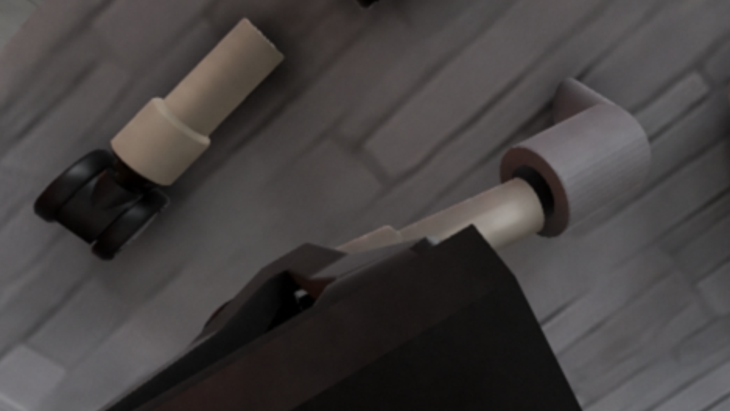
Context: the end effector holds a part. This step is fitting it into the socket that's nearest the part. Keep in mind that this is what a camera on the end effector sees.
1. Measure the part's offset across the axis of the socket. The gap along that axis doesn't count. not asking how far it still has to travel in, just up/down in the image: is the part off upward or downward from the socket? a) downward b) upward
a

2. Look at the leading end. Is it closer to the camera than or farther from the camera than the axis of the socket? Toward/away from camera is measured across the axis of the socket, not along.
farther

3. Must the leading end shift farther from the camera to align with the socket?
no

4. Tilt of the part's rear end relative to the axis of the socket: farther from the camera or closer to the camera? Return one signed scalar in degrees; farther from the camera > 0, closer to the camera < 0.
10

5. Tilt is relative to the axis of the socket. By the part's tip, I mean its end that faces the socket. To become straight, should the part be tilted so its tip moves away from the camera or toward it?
It should be tilted so its tip moves away from the camera.

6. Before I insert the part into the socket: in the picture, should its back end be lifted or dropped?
Dropped

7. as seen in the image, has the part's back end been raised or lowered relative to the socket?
it's been raised.

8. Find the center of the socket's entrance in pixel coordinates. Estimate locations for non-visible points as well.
(532, 193)

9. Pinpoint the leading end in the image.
(528, 204)

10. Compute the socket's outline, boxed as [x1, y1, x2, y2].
[511, 164, 554, 221]

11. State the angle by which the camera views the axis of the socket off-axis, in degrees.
56°

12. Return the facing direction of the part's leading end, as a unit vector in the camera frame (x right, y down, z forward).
[0.88, -0.41, 0.25]

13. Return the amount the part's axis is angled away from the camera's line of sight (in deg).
67°

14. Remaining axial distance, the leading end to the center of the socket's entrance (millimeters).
1.7 mm

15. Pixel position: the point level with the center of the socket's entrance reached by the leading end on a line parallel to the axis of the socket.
(533, 201)

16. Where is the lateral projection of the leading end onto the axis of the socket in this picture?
(527, 196)
